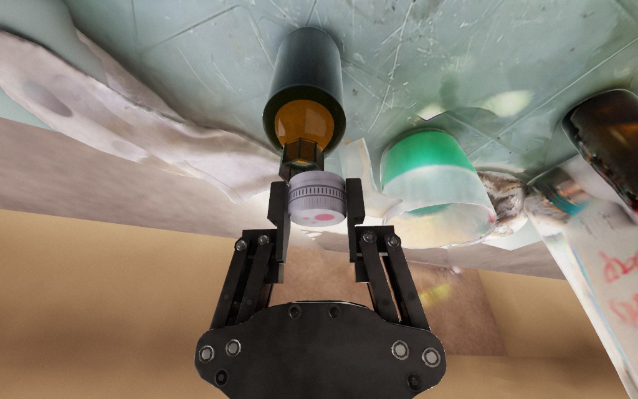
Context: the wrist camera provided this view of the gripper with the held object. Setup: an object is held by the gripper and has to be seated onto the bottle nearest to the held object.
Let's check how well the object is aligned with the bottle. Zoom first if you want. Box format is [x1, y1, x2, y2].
[240, 100, 390, 250]
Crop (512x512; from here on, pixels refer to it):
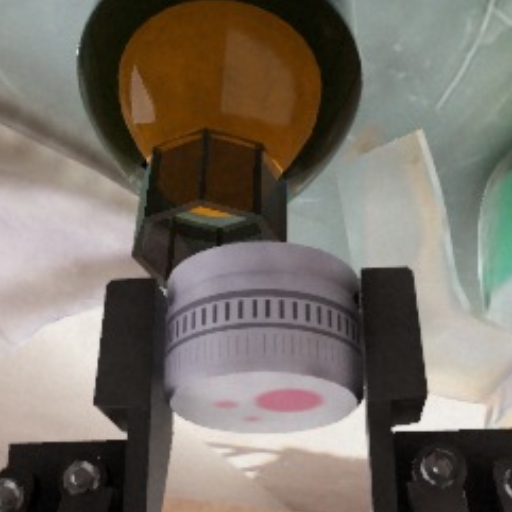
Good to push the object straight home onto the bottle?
No. Tilt the object's rear end 9.8 deg toward the camera, pivoting on its leading end. Shift the object 8 mm left and 2 mm toward the camera. Then push it straight on.
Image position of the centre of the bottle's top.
(209, 254)
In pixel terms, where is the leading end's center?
(263, 290)
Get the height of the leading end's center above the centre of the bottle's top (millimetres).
5 mm
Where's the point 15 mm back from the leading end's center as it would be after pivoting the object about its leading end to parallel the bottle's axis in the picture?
(261, 375)
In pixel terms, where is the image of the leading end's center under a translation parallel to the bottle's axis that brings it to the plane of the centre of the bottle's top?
(264, 264)
